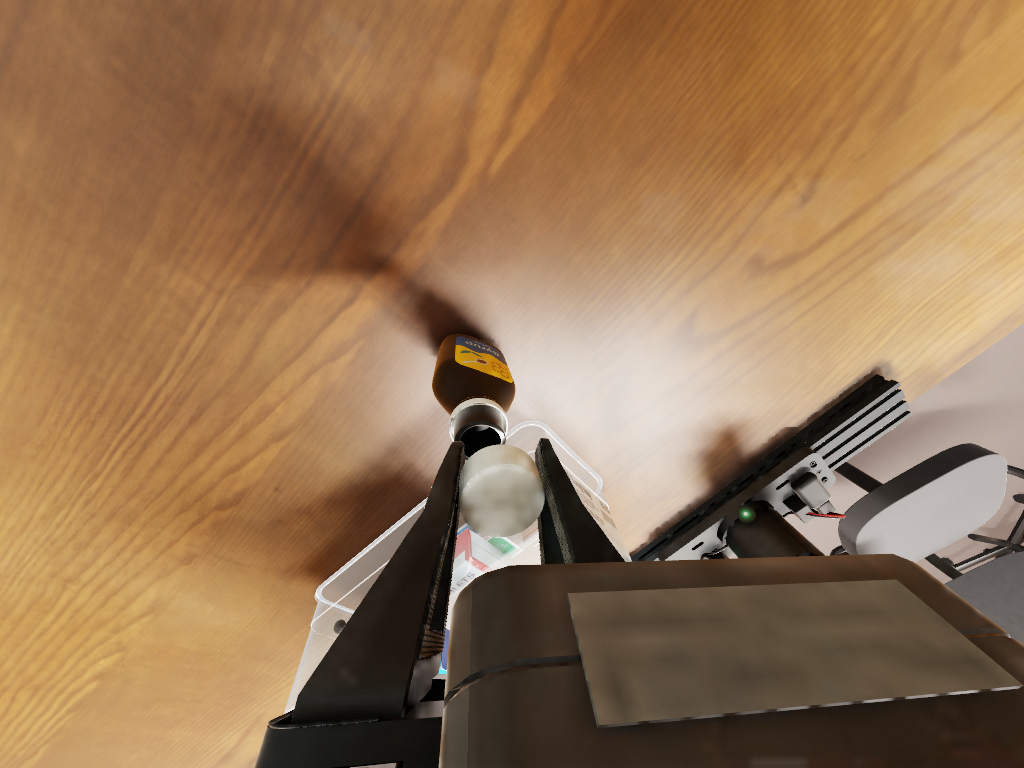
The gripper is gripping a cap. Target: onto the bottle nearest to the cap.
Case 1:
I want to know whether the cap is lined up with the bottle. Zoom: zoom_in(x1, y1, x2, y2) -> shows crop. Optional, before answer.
zoom_in(410, 320, 610, 520)
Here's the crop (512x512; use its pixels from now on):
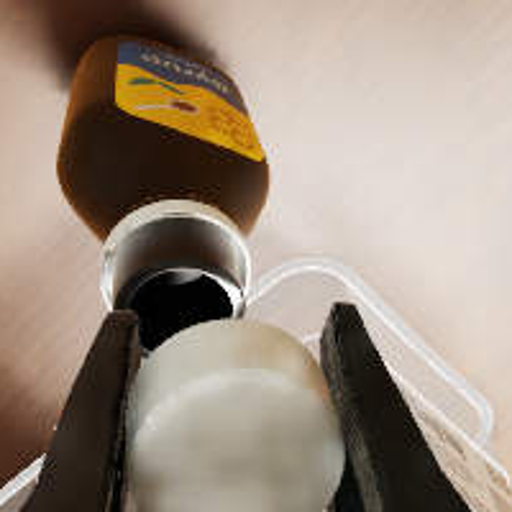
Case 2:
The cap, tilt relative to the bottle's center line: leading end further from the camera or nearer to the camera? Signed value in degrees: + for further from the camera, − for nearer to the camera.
11
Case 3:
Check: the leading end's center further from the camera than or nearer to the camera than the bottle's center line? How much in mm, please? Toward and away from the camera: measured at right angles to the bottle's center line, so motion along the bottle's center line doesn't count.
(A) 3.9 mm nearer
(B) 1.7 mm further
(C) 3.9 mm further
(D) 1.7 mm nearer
A
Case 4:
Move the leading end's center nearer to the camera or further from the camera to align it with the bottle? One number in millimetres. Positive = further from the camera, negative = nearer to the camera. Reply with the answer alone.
3.9
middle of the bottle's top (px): (180, 314)
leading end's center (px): (228, 411)
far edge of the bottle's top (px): (187, 367)
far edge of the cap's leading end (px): (238, 496)
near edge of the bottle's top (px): (172, 258)
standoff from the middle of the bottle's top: 30.8 mm
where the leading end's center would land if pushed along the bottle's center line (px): (209, 292)
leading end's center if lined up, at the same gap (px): (192, 436)
